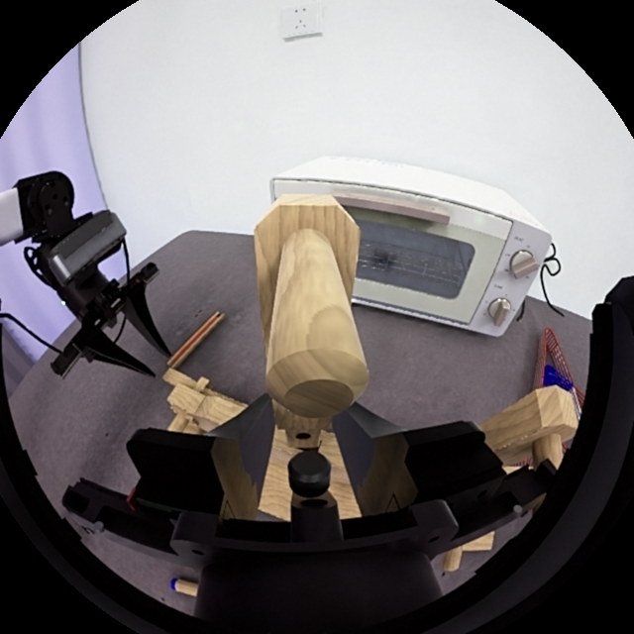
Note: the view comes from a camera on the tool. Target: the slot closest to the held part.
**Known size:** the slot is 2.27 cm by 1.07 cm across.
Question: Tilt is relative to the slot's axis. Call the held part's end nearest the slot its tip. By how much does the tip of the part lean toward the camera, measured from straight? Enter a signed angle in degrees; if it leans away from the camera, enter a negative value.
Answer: 6.6°
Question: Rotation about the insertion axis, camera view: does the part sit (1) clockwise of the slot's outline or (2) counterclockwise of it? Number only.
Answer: 2
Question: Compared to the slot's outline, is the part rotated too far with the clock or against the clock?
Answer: against
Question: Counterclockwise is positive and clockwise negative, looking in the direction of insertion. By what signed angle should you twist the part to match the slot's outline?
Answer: -21.9°
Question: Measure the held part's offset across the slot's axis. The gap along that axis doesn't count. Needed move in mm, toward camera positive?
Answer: -3 mm
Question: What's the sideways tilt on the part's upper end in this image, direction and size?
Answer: Right, 4.7°
